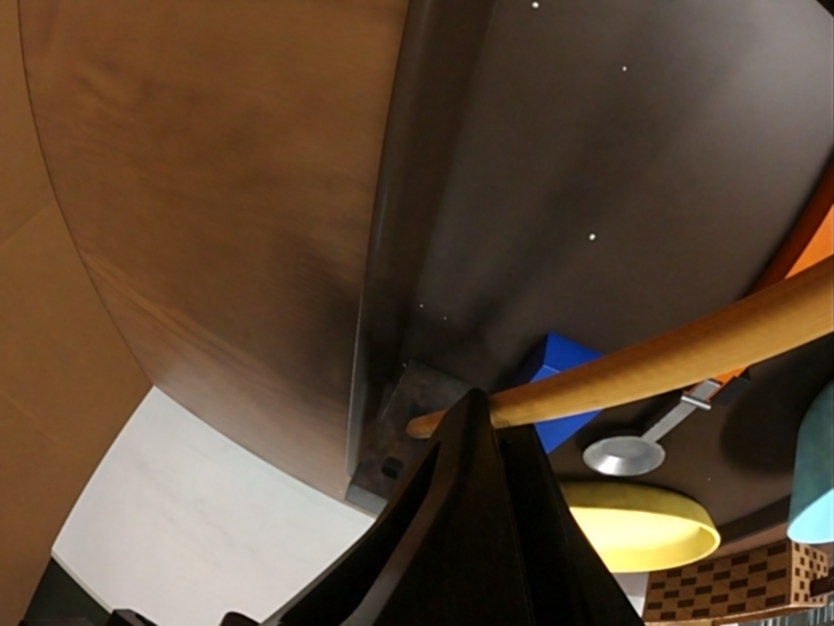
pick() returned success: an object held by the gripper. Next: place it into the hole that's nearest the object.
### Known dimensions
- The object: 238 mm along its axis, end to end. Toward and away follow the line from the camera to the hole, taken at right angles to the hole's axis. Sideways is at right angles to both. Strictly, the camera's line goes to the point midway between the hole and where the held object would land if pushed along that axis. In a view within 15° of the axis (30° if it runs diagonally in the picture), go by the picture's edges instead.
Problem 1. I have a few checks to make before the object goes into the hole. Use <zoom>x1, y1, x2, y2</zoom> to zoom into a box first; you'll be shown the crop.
<zoom>370, 390, 470, 490</zoom>
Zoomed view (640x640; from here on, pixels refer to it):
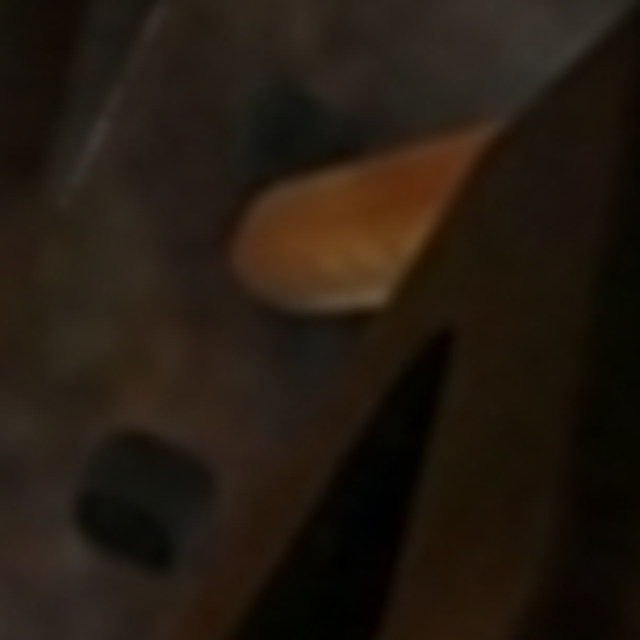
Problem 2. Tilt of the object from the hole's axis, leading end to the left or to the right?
left
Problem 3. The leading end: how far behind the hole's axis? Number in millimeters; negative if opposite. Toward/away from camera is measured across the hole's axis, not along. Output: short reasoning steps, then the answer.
Leading end at (286, 250), hole at (299, 151)
Gap along the axis ≈ 2.2 mm
Pushed straight in, it lands at (278, 263)
Its miss has a component of 106.9 px toward the viewer
Scale that way ≈ 14.21 px/mm
Offset = 106.9 / 14.21 = 7.5 mm
Answer: -7.5
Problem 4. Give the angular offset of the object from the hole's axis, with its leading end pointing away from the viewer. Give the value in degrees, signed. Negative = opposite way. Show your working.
Leading end at (286, 250)
10 mm back along its center line: (337, 240)
If it were straight, that would be at (325, 188)
The difference has a component of 35.2 px toward the viewer
At about 15.5 px/mm, that's 35.2 / 15.5 = 2.3 mm
Its rear end leans asin(2.3 / 10) = 13° that way, so its leading end points away from the viewer
Answer: 13
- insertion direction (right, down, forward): [-0.23, 0.62, 0.75]
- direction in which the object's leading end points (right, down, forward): [-0.29, 0.35, 0.89]
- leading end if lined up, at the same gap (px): (307, 137)
